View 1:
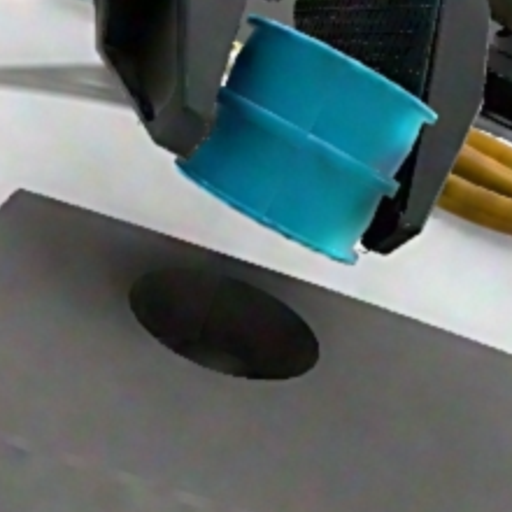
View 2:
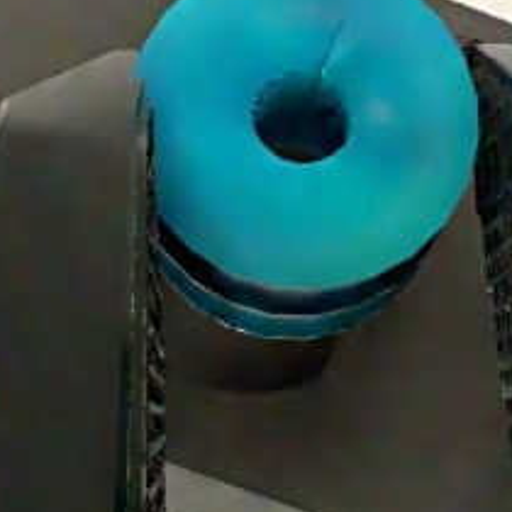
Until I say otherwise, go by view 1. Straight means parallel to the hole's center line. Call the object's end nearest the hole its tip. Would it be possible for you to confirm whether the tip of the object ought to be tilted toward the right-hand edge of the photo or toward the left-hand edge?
It ought to be tilted toward the right-hand edge.
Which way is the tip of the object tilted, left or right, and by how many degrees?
Left, 9 degrees
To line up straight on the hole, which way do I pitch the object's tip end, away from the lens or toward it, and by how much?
Away from the lens, 12°
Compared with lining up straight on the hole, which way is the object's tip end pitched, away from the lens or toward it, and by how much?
Toward the lens, 12°
